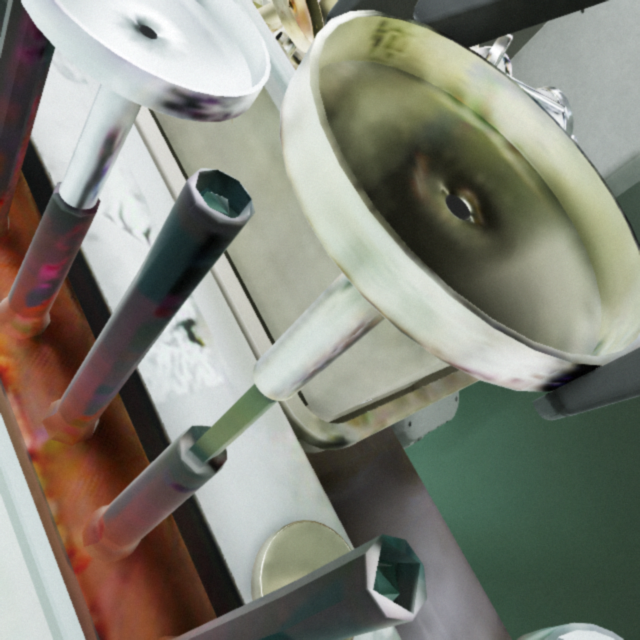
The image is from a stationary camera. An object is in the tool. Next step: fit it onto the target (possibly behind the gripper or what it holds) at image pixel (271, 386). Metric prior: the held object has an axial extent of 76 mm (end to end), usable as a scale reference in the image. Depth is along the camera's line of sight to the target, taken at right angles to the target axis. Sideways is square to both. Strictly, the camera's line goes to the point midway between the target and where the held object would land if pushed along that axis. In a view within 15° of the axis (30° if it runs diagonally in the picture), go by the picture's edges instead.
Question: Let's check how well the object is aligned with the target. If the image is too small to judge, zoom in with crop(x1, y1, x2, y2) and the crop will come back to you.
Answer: crop(220, 290, 370, 440)
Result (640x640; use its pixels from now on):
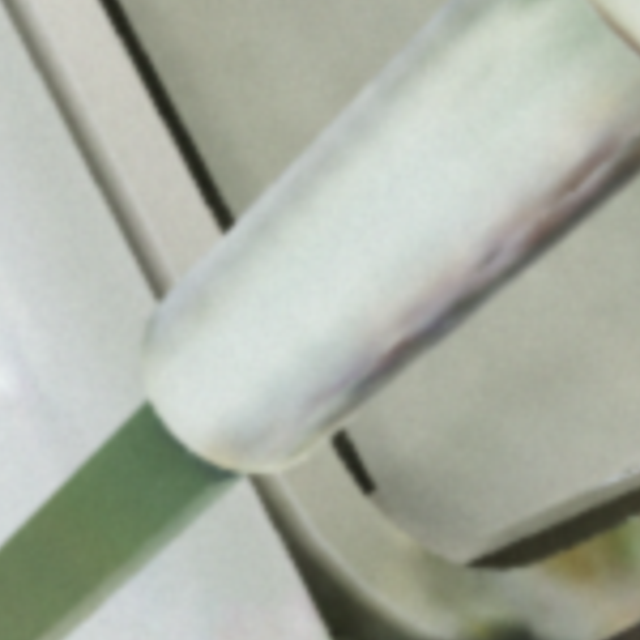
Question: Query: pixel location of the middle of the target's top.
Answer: (221, 413)
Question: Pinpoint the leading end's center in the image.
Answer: (238, 373)
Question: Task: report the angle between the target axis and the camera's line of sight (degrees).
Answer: 41°
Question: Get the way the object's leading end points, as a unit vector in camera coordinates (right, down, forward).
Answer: [-0.50, 0.49, 0.72]
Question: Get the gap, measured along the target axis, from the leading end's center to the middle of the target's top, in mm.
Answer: 6.2 mm
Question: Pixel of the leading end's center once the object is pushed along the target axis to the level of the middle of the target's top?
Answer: (185, 420)
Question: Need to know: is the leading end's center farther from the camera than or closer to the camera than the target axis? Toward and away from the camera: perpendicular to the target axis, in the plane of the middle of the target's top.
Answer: Closer
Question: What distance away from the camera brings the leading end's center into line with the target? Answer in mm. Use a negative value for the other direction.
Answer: 2.5
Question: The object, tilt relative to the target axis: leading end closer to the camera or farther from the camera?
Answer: Farther
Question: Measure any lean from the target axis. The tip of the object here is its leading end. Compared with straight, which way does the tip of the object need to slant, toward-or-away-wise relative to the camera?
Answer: Toward the camera
